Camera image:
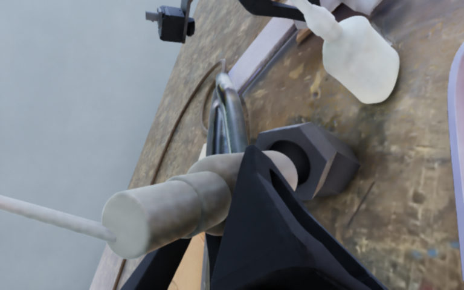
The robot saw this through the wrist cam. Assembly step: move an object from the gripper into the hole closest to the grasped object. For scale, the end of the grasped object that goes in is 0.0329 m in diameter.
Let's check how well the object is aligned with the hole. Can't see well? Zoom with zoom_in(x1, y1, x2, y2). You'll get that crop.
zoom_in(140, 80, 350, 290)
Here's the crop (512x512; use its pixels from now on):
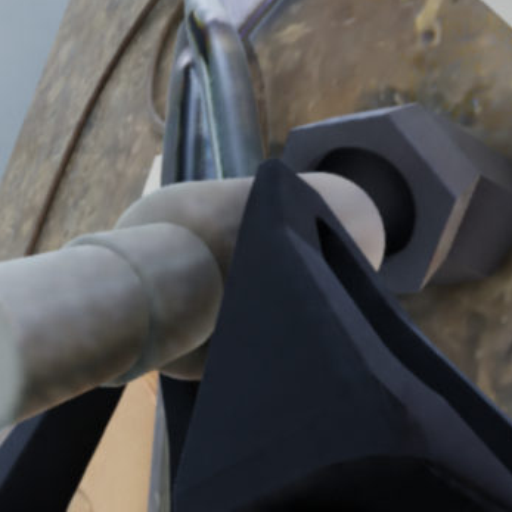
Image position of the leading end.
(322, 236)
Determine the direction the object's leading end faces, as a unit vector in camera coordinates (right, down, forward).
[0.45, 0.00, 0.89]
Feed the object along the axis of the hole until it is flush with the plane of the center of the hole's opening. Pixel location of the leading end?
(338, 225)
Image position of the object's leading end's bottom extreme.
(317, 298)
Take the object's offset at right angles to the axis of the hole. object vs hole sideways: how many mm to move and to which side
3.6 mm, right
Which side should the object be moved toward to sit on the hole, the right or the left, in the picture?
right
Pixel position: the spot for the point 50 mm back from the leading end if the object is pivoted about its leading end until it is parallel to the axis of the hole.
(227, 301)
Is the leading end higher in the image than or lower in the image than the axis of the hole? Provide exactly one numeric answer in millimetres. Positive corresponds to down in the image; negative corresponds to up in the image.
5.0
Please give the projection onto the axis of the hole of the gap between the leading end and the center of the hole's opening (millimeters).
11.6 mm
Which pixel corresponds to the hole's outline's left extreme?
(293, 201)
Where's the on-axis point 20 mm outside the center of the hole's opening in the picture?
(324, 227)
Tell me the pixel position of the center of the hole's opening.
(351, 209)
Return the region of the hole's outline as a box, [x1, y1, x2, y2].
[293, 147, 415, 270]
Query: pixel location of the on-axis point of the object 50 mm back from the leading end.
(238, 264)
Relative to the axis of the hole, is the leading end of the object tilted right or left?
left
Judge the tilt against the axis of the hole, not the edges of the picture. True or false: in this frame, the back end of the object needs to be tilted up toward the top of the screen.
False
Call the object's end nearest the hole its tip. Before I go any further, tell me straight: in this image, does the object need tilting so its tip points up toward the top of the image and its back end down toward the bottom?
Yes
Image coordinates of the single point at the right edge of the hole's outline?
(415, 217)
